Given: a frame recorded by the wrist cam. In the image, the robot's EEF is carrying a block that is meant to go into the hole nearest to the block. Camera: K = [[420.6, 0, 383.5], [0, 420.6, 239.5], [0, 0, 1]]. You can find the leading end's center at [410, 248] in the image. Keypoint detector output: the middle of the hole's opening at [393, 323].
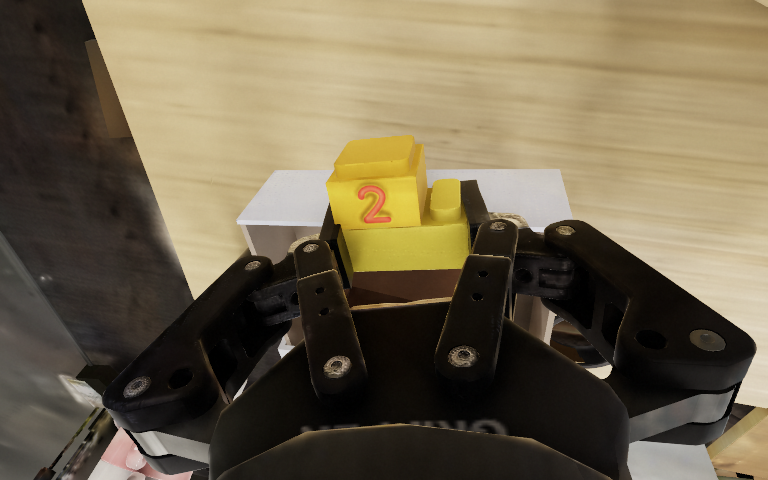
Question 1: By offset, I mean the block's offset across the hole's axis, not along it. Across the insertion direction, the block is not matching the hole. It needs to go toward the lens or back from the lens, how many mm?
Toward the lens, 4.8 mm.
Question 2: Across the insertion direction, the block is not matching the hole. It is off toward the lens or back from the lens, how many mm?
Back from the lens, 4.8 mm.
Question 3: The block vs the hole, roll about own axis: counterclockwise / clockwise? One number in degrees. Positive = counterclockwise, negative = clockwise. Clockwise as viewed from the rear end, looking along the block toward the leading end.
1
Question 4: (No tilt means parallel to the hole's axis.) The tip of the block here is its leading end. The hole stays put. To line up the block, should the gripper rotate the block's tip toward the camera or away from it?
Rotate the tip 6° away from the camera.
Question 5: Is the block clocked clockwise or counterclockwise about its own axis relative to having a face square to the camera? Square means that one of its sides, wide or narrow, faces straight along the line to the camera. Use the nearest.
clockwise
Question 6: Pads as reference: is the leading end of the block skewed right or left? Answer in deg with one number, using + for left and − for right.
1
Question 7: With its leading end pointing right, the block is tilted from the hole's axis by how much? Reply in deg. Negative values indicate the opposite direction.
18
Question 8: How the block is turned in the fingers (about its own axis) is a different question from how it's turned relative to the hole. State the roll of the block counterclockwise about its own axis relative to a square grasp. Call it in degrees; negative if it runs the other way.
-7
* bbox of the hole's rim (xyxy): [331, 285, 447, 367]
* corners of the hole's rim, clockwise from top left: [349, 285], [447, 308], [442, 367], [331, 340]
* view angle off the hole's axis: 39°
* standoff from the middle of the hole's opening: 43.5 mm
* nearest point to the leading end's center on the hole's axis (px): [410, 256]
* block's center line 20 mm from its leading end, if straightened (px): [420, 209]
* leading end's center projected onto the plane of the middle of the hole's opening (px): [393, 315]
